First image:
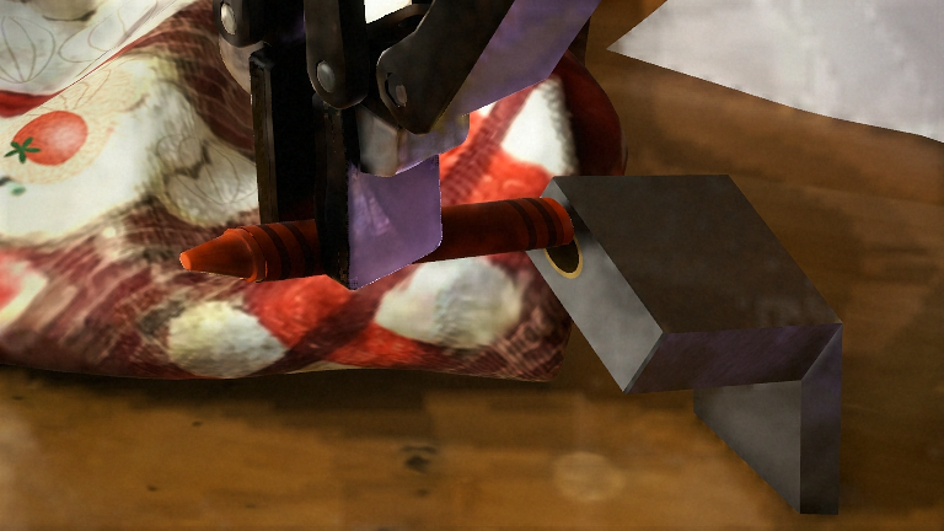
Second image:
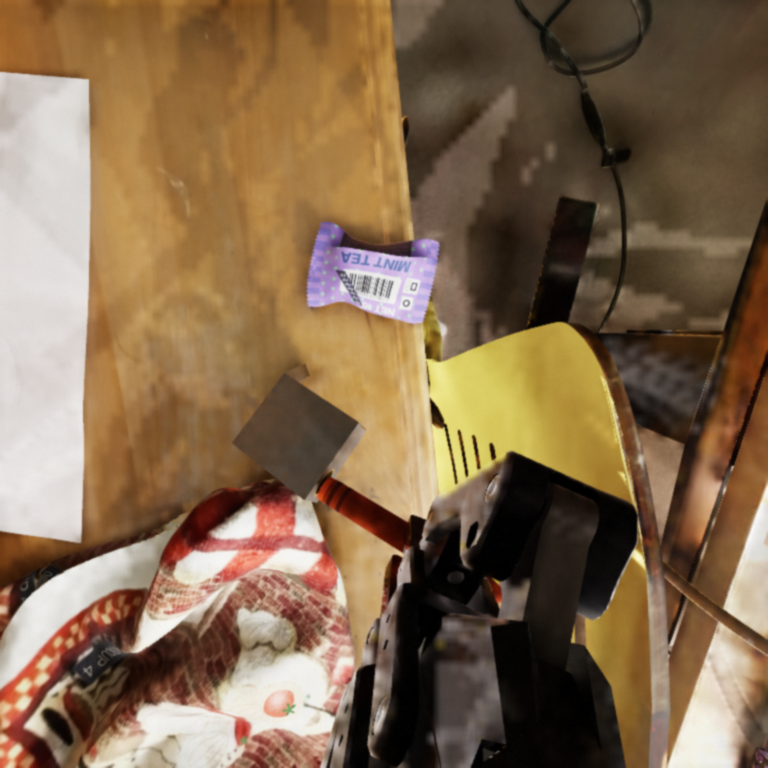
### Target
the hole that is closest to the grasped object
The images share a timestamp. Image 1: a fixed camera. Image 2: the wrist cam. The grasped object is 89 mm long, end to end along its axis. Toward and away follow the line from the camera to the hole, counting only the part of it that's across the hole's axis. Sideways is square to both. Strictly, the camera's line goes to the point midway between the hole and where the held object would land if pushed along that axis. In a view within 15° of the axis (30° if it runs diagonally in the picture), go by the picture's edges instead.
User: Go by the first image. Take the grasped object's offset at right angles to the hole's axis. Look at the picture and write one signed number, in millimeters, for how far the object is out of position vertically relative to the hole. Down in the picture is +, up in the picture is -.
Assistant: -4.8 mm

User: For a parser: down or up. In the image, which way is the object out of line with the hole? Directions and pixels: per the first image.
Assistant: up

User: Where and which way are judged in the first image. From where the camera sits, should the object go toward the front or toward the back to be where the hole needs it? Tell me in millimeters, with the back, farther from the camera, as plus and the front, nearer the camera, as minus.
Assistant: +2.8 mm

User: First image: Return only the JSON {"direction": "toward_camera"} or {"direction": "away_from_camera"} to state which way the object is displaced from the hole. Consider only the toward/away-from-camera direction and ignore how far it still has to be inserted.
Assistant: {"direction": "toward_camera"}

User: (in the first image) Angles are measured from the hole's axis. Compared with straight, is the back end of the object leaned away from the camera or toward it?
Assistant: Toward the camera

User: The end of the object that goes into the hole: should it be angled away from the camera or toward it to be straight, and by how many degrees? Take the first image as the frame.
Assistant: Toward the camera, 4°

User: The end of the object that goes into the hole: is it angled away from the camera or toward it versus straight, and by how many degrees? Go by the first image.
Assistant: Away from the camera, 4°

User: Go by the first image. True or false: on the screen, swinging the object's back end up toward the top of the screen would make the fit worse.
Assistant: False

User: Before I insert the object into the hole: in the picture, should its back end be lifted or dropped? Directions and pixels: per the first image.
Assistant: Lifted
